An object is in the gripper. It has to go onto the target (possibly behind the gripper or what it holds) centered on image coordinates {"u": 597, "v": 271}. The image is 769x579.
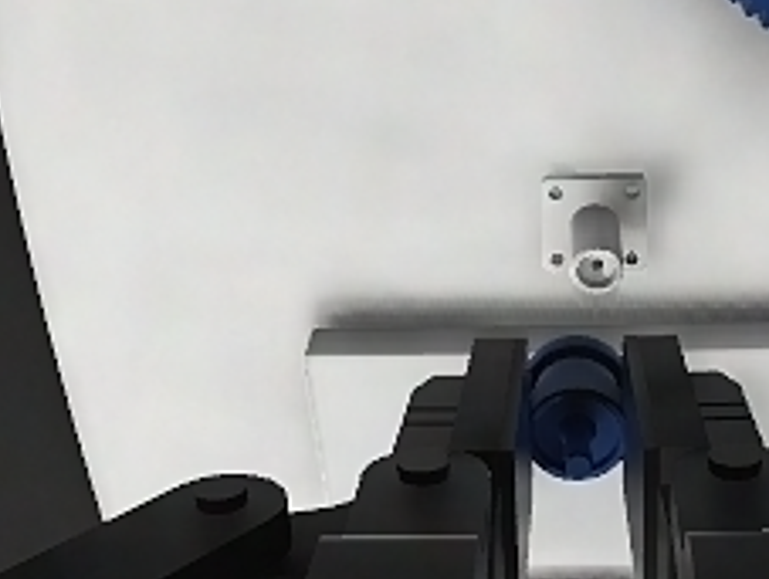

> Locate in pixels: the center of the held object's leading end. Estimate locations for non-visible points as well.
(576, 381)

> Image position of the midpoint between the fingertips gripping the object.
(577, 430)

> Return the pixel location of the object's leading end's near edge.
(573, 333)

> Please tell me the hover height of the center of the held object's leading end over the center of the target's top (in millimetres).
28

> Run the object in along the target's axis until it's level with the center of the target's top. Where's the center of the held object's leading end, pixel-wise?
(573, 276)

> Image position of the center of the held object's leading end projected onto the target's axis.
(603, 376)

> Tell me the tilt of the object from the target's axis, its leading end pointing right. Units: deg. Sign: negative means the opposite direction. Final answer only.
0

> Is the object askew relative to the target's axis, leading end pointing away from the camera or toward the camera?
away

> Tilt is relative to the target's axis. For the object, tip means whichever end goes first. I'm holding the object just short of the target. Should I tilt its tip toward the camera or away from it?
Toward the camera.

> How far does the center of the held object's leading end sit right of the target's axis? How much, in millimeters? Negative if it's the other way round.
-4

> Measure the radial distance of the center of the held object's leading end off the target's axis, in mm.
4
